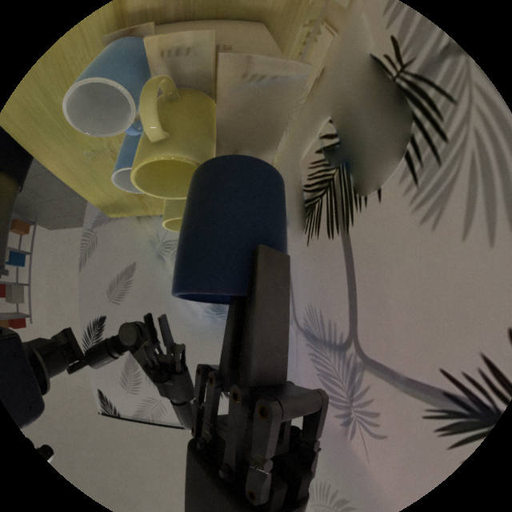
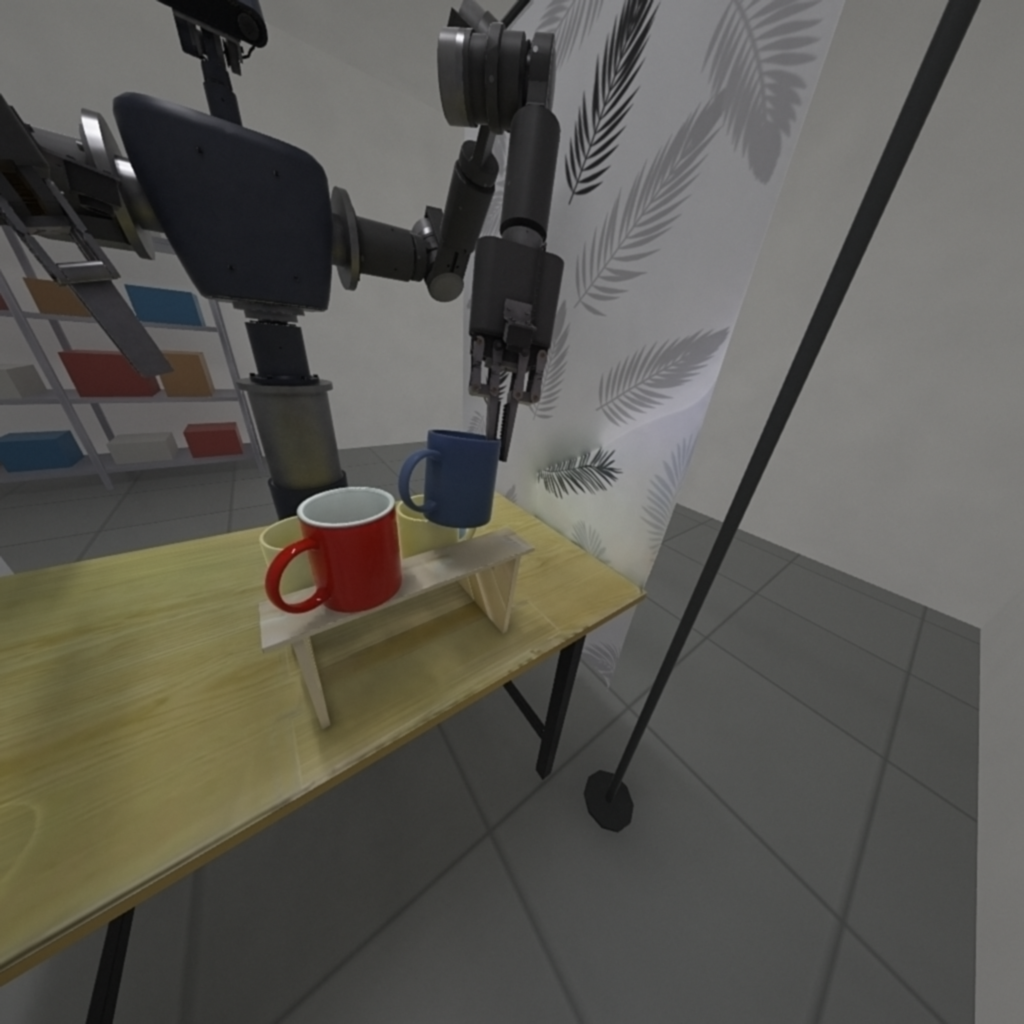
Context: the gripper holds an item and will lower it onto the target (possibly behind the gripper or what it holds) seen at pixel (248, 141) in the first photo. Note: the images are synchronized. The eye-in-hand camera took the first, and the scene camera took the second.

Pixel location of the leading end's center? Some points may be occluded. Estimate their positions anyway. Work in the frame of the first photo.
[237, 185]
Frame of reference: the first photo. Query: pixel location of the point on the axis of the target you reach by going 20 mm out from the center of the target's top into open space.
[248, 157]
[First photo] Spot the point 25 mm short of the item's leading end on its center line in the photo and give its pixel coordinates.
[235, 210]
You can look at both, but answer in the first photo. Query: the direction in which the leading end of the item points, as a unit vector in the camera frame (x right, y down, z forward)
[0.03, -0.95, 0.31]
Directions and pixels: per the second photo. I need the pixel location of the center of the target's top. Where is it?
[461, 556]
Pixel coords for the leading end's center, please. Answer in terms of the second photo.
[457, 517]
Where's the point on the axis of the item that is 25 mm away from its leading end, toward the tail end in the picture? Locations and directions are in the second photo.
[459, 496]
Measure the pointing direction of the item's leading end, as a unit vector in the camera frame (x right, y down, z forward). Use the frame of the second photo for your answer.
[-0.14, 0.94, 0.30]
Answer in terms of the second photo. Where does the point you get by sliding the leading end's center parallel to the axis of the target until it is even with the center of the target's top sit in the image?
[457, 552]
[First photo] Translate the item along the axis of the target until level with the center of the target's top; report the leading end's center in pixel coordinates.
[237, 141]
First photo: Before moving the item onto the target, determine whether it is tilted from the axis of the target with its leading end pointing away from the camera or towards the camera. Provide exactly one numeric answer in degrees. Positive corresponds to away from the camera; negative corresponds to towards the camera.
+9.3
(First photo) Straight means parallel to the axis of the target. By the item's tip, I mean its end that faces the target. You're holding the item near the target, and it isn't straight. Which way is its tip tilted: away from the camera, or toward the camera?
away
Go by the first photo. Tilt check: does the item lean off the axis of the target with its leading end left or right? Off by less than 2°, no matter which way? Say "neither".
Right
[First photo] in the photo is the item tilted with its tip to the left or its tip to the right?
right
